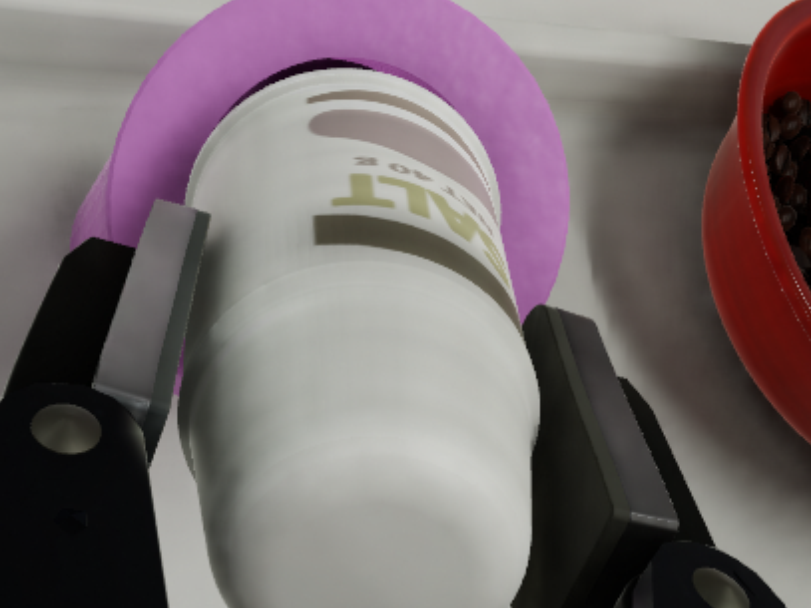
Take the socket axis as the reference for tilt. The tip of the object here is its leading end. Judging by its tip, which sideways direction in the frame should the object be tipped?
Left

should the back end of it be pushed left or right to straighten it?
right

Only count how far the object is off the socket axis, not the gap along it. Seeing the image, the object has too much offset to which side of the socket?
The left

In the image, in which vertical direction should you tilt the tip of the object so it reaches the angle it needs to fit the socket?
Down

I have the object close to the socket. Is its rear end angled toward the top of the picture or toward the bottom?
Bottom
